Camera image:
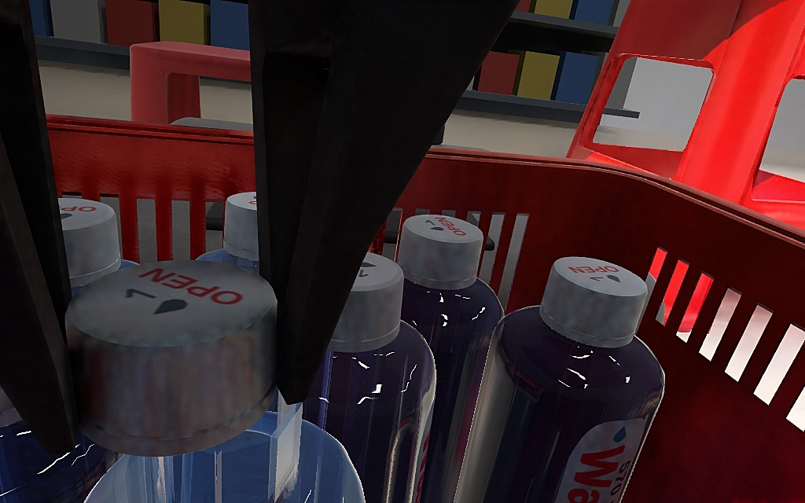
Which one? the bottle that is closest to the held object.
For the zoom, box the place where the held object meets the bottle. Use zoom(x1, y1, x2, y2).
zoom(0, 53, 450, 503)
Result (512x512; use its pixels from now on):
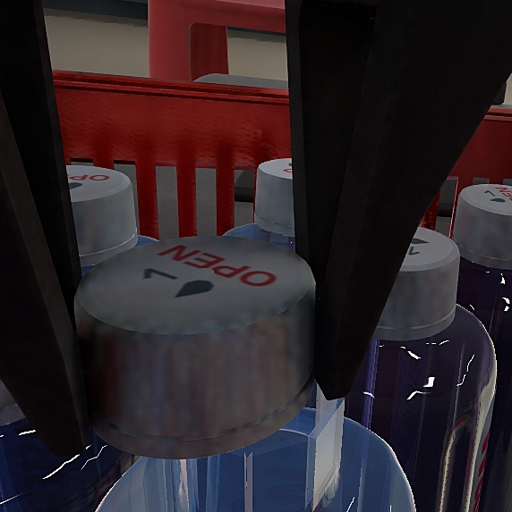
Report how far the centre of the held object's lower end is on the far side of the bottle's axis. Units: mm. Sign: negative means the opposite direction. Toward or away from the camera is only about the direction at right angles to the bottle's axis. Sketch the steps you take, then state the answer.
Bottom at (207, 385), bottle at (262, 396)
Gap along the axis ≈ 4.7 mm
Pushed straight on, it lands at (208, 409)
Its miss has a component of 7.2 px towards the camera
Scale that way ≈ 4.03 px/mm
Offset = 7.2 / 4.03 = 1.8 mm
=> -1.8
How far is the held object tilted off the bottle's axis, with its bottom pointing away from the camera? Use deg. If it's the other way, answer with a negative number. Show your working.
Bottom at (207, 385)
10 mm back along its center line: (205, 330)
If it were straight, that would be at (206, 331)
The difference has a component of 0.8 px away from the camera
At about 3.69 px/mm, that's 0.8 / 3.69 = 0.2 mm
Its tail end leans asin(0.2 / 10) = 1° that way, so its bottom points towards the camera
=> -1
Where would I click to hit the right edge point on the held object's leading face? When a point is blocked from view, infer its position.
(313, 374)
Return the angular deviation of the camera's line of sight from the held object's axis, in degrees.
54
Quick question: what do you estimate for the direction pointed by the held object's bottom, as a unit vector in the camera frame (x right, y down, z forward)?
[-0.12, 0.93, 0.36]
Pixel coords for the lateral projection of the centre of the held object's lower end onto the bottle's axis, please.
(262, 373)
